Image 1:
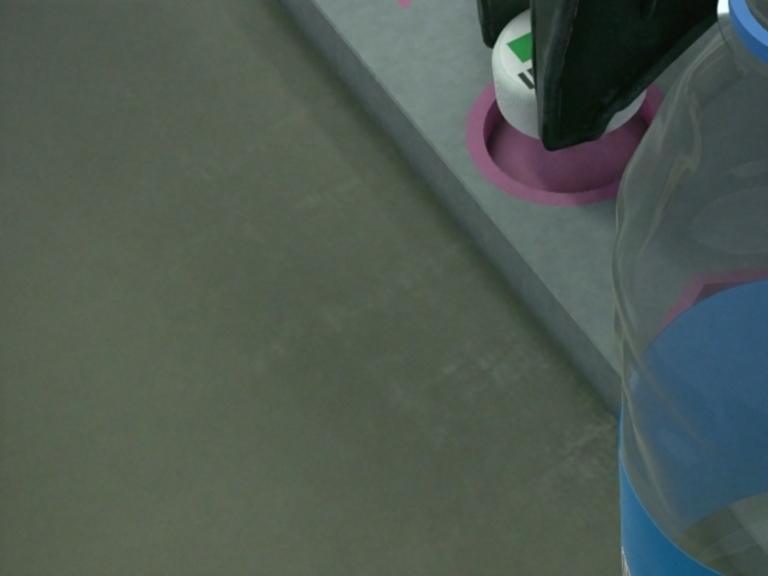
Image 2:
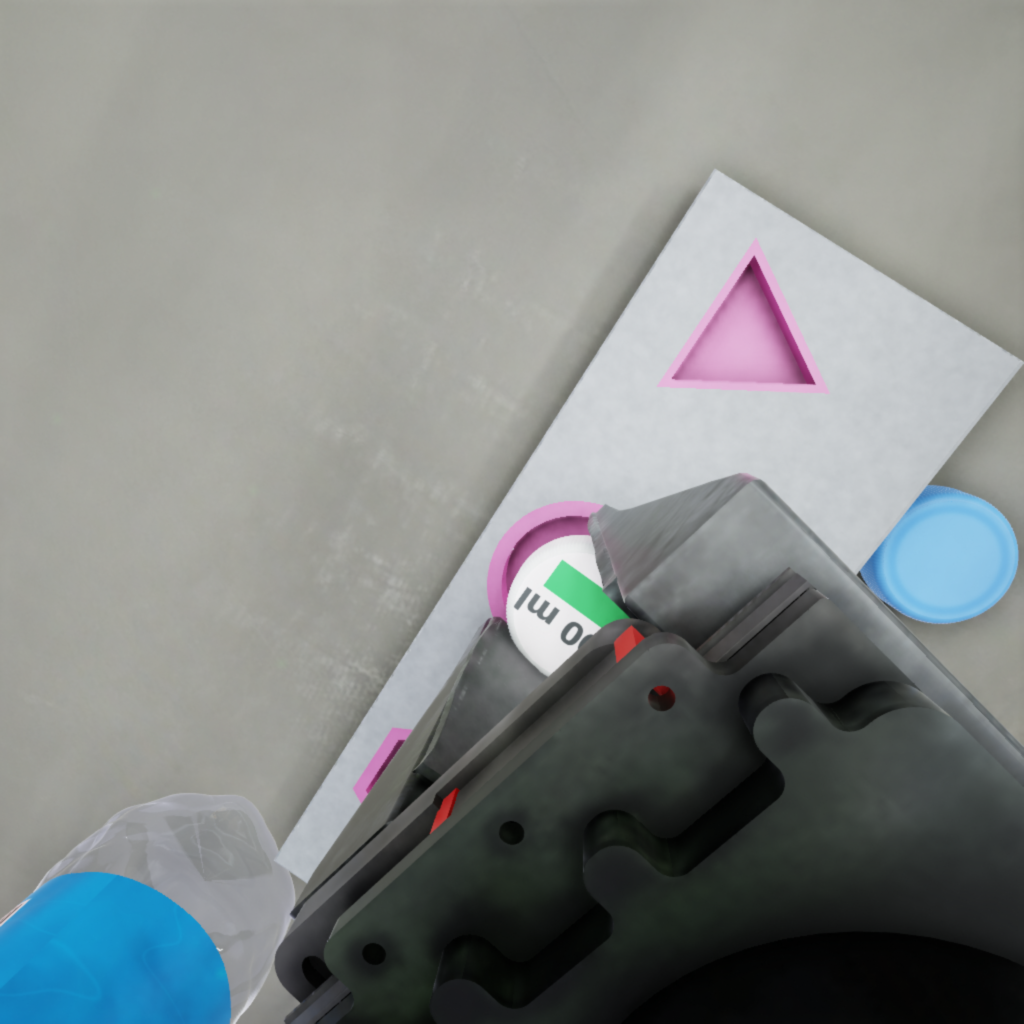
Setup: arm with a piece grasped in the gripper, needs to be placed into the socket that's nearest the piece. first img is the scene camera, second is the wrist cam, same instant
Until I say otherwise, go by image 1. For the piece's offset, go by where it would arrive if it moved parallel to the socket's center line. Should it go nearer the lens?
Yes
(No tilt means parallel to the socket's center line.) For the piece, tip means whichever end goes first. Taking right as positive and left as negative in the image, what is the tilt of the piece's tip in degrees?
3°
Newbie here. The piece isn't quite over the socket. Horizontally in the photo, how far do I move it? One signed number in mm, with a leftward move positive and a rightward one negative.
+1.2 mm
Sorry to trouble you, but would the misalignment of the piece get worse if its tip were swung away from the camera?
No
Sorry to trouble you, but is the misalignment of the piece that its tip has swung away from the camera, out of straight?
No
